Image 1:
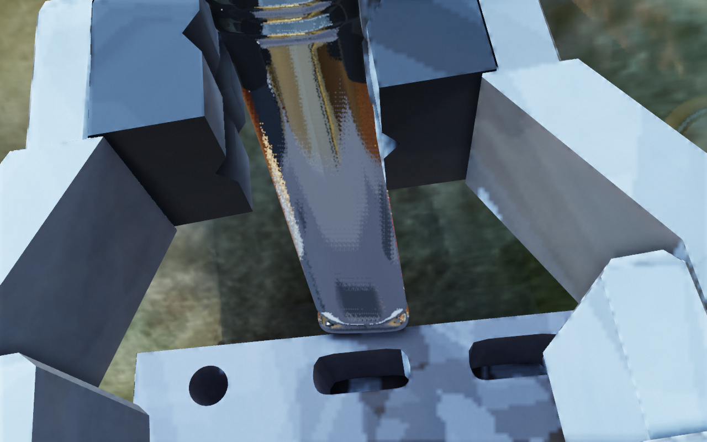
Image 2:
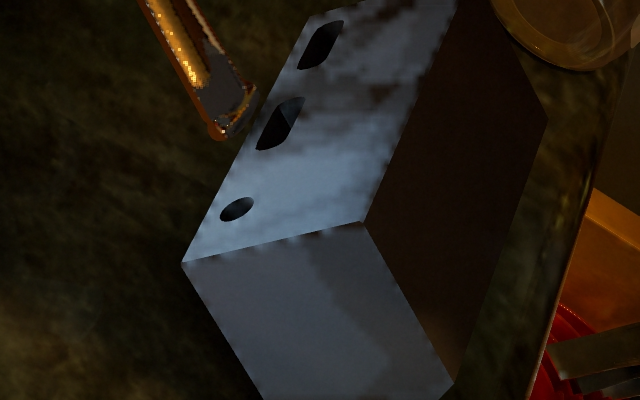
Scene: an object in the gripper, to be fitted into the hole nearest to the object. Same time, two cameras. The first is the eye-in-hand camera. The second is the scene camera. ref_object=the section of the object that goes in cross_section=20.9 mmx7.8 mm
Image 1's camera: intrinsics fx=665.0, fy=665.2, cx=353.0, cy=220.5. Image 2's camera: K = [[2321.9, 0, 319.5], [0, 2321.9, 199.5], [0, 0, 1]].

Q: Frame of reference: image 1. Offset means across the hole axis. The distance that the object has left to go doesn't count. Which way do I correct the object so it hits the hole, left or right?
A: left
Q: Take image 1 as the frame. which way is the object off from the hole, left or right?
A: right
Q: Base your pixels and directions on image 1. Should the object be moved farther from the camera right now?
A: No
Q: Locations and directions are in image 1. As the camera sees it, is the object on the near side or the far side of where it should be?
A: the far side
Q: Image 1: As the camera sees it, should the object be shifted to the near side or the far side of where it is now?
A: the near side
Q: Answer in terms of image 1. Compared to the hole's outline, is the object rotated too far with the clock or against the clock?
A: with
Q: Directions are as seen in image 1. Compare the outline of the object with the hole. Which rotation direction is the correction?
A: Counterclockwise
